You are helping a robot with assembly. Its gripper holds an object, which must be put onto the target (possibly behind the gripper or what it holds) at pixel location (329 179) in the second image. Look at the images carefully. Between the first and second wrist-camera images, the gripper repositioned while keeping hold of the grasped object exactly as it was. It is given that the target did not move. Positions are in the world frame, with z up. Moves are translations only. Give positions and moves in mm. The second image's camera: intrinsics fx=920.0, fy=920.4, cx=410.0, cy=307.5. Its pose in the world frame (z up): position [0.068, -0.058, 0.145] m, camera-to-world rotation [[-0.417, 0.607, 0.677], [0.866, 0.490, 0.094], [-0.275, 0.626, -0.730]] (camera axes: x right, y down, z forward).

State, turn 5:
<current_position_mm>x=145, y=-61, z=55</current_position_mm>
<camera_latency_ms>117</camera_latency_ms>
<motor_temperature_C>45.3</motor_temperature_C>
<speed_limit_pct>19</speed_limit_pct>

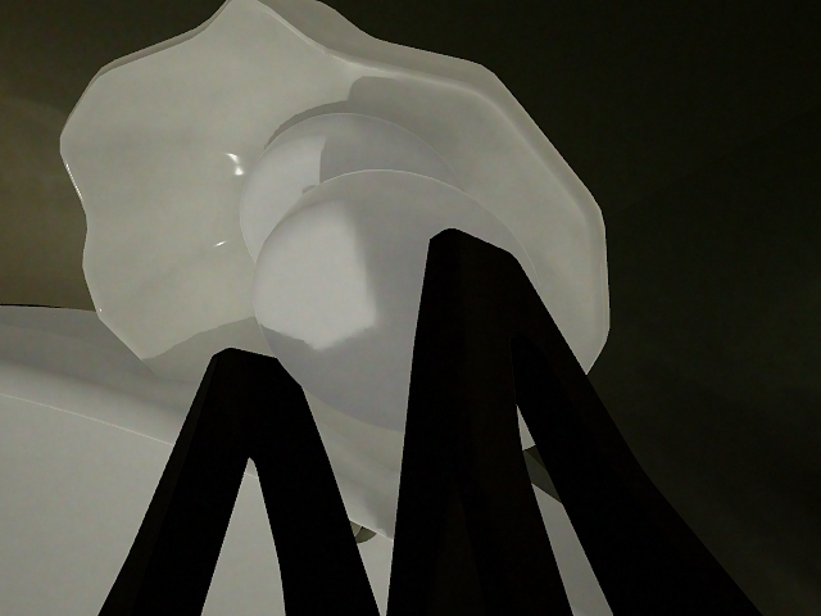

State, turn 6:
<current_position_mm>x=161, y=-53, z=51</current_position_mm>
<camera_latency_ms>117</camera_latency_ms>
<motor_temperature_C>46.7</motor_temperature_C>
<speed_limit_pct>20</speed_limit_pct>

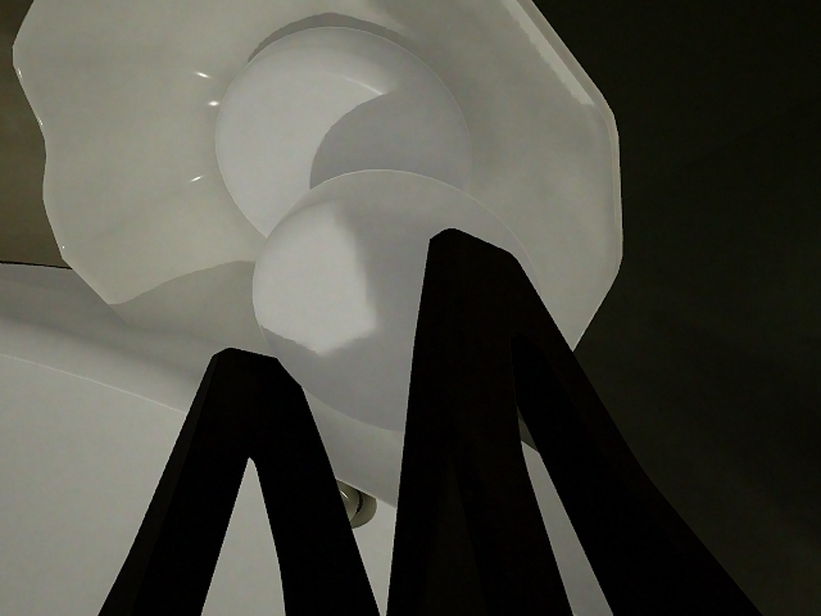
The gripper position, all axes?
x=161, y=-53, z=51
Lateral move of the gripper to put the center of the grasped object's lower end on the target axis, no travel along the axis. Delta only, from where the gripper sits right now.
x=0, y=-19, z=0
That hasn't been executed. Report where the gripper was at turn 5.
x=145, y=-61, z=55
